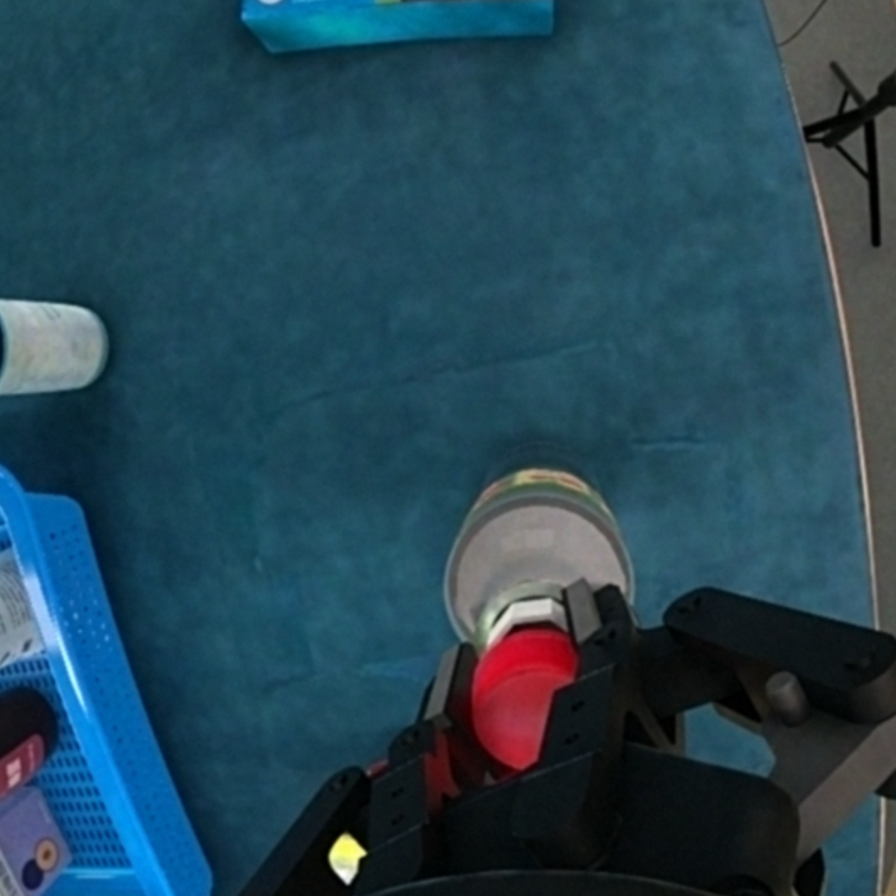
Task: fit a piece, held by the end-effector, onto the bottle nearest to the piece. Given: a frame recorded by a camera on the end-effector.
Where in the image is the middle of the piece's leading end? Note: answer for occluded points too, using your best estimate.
(538, 687)
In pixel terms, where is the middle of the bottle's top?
(537, 661)
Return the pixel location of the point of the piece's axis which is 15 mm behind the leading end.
(538, 719)
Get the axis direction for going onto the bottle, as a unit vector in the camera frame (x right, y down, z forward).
[0.03, -0.12, 0.99]
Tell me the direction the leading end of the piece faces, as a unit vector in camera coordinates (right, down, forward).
[0.01, -0.22, 0.98]
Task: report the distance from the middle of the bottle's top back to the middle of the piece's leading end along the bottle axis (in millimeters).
5.0 mm
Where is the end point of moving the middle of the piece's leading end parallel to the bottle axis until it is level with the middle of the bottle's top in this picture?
(538, 679)
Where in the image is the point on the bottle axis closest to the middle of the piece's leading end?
(537, 669)
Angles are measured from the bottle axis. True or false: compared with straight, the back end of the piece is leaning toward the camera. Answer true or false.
false
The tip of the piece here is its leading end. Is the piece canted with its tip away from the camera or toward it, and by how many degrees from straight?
Tip toward the camera, 5.6°
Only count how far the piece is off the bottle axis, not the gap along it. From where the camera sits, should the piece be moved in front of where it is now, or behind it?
in front
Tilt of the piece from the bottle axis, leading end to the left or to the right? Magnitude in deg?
Left, 1.2 degrees
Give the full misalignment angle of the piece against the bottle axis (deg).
5.7 degrees
